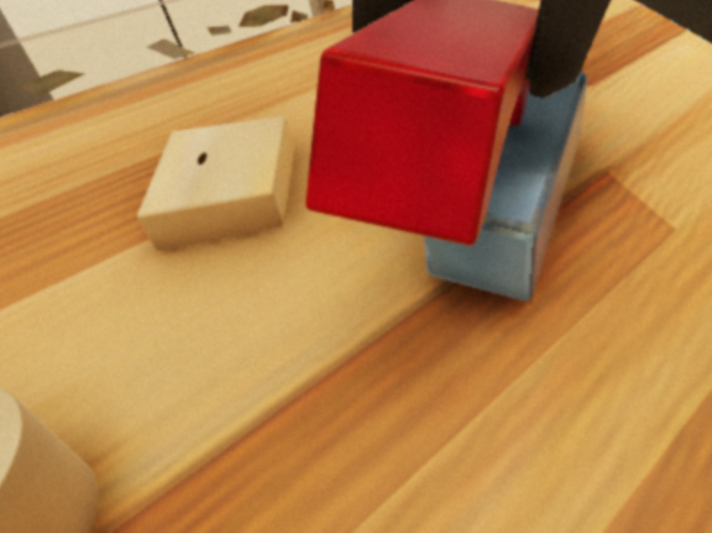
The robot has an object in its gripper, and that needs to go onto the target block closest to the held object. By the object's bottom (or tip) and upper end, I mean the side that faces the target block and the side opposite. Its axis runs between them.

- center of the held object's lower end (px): (440, 152)
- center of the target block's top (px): (516, 126)
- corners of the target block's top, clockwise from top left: (503, 53), (588, 70), (536, 233), (417, 203)
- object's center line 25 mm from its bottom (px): (457, 45)
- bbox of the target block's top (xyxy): [417, 53, 588, 233]
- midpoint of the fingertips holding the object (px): (465, 75)
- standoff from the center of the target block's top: 0.0125 m
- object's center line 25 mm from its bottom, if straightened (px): (433, 62)
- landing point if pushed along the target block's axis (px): (443, 189)
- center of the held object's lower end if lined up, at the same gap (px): (517, 91)
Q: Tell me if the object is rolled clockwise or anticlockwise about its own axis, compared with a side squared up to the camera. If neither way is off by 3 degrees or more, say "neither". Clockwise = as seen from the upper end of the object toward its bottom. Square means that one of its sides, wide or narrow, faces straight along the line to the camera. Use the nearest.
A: clockwise
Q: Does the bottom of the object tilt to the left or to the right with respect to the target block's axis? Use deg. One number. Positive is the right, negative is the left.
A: -10
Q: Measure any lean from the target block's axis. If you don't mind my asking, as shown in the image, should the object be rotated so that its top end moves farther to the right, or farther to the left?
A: Its top end should move 10° farther to the left.
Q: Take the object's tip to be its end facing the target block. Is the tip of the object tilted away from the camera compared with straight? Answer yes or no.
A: no
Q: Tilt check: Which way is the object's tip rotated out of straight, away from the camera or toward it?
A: The tip is rotated 18° toward the camera.
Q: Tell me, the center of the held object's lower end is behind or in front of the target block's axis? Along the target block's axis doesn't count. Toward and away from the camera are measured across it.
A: in front
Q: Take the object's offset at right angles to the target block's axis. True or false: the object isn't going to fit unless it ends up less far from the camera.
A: False
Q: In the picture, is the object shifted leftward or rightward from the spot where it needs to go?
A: It's shifted leftward.
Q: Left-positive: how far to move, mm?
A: -18.2 mm
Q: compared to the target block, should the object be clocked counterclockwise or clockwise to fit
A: clockwise
